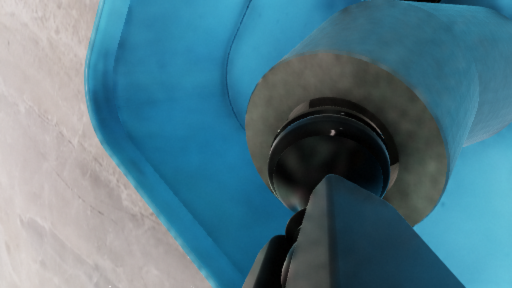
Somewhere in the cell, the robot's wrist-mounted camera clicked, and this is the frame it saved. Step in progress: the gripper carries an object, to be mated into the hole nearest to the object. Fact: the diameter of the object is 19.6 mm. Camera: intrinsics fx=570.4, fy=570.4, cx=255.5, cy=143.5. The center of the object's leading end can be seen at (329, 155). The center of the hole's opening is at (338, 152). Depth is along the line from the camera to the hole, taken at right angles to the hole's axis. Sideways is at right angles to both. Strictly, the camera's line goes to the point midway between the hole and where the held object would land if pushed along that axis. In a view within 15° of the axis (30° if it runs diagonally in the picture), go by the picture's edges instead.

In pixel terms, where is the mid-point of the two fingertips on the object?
(327, 230)
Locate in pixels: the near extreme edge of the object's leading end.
(358, 110)
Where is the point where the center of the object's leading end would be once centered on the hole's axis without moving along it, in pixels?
(330, 163)
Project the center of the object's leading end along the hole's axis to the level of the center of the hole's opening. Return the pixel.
(336, 144)
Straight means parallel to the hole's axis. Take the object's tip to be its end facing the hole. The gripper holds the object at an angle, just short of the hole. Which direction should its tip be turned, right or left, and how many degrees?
Right, 18 degrees
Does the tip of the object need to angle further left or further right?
Further right
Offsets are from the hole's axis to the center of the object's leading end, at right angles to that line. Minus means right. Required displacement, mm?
-1.0 mm
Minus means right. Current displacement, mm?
1.0 mm
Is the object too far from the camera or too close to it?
Too close to the camera, by 1.2 mm.
